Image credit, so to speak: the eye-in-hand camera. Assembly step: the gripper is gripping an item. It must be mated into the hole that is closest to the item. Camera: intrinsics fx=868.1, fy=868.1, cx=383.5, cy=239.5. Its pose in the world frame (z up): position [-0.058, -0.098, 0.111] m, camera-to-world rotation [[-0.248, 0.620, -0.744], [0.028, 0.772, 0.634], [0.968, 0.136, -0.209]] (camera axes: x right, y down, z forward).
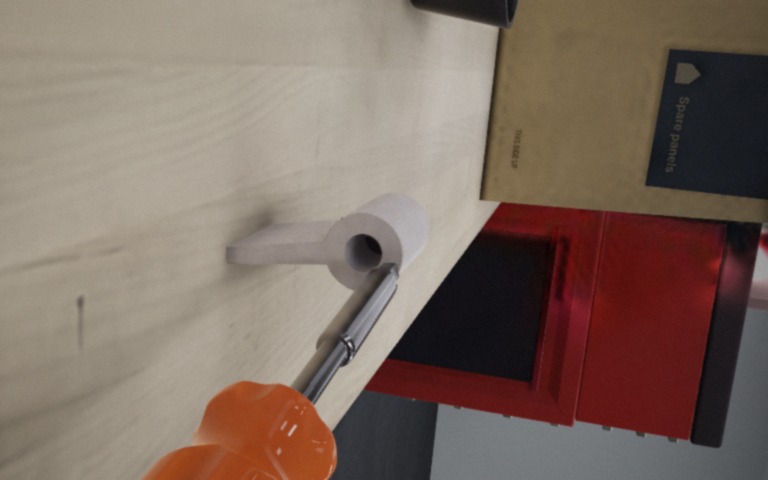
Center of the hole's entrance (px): (363, 253)
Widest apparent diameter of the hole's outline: 39 px
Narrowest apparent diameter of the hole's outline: 37 px
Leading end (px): (393, 266)
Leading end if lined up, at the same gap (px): (359, 255)
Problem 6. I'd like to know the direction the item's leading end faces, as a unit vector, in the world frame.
[-0.94, 0.35, 0.01]
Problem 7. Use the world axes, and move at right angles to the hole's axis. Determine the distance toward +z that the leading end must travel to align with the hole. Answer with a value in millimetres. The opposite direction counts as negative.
-11.2
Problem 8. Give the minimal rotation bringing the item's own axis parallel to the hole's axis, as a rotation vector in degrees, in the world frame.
[0, -1, -7]
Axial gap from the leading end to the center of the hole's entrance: 4.0 mm
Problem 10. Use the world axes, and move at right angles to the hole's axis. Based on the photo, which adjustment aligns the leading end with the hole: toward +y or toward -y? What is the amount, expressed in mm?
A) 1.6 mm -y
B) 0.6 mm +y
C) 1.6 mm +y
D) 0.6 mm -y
A
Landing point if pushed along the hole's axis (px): (396, 263)
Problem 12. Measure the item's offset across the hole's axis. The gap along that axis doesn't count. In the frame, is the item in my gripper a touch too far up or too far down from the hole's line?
down
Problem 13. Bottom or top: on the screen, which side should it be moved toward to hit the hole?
top
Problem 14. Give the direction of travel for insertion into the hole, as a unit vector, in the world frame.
[-0.88, 0.47, 0.00]
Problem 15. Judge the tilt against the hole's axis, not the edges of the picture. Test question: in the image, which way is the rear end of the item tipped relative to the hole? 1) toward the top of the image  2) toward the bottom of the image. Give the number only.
2
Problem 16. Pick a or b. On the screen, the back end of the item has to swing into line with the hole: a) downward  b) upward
b
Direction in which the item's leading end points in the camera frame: [0.25, -0.31, 0.92]
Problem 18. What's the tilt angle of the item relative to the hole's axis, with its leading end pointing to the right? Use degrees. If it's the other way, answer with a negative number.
+1
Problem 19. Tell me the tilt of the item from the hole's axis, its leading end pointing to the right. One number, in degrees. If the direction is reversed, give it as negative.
+1
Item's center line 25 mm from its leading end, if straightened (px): (374, 285)
